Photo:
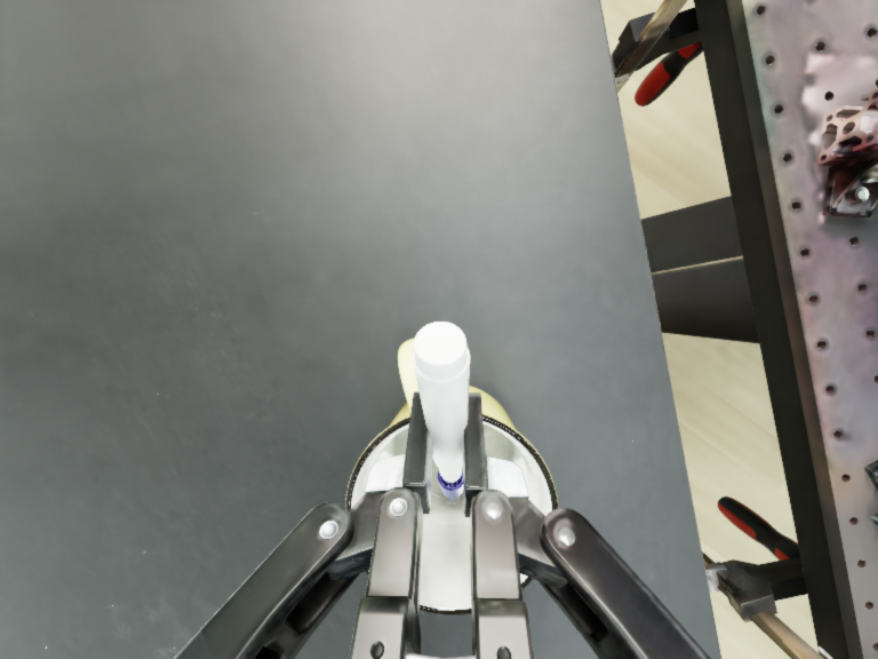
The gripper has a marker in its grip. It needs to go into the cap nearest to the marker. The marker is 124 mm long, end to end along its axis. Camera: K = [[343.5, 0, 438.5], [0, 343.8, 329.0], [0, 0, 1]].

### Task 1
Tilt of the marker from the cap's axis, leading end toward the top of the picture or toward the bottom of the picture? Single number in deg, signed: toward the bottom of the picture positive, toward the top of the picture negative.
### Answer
-1
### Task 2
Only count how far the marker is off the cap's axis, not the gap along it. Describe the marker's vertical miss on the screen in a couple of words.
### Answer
Too far down
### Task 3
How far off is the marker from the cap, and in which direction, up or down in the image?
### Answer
1.9 mm down
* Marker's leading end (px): [450, 470]
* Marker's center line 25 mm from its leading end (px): [449, 457]
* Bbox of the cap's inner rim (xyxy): [440, 463, 462, 487]
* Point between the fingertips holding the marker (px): [447, 407]
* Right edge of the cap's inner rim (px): [463, 475]
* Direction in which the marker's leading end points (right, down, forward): [0.05, 0.58, 0.81]
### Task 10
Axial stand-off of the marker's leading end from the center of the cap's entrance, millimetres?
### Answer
Unclear from nearly end-on: about 9 to 31 mm. A side view would help.
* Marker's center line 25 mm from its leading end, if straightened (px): [449, 456]
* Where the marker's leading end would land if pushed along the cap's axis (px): [451, 479]
